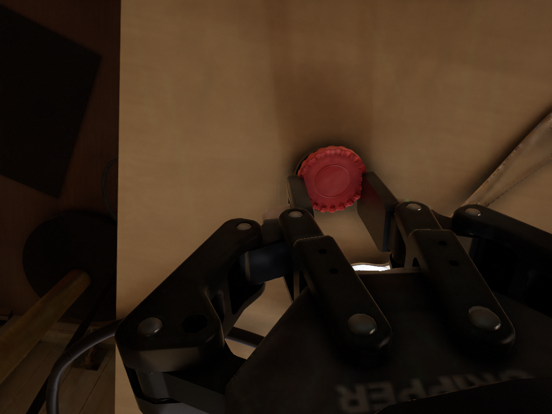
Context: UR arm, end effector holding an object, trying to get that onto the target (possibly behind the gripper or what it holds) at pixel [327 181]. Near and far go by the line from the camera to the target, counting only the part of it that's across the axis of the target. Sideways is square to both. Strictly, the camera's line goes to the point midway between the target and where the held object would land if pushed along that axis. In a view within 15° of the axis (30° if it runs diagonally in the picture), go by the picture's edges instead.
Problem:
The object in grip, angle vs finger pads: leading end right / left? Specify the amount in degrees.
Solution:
1 deg left
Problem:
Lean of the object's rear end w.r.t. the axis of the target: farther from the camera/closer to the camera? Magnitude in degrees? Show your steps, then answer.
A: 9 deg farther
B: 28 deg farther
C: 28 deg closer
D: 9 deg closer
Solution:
If it were straight, the object would be seen about 19° from end-on
It's seen about 28° from end-on
Its rear end leans 28 - 19 = 9° farther from the camera, so its leading end points closer to the camera
Answer: A
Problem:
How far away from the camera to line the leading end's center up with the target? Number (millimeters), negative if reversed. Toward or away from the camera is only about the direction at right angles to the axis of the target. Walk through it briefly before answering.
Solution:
Leading end at (330, 177), target at (327, 181)
Gap along the axis ≈ 3.3 mm
Pushed straight on, it lands at (329, 175)
Its miss has a component of 4.5 px closer to the camera
Scale that way ≈ 1.99 px/mm
Offset = 4.5 / 1.99 = 2.3 mm
Answer: +2.3
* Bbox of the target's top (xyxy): [294, 148, 361, 212]
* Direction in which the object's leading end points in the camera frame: [-0.08, -0.49, 0.87]
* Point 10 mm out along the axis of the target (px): (330, 188)
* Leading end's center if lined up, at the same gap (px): (328, 183)
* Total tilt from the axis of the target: 9 deg
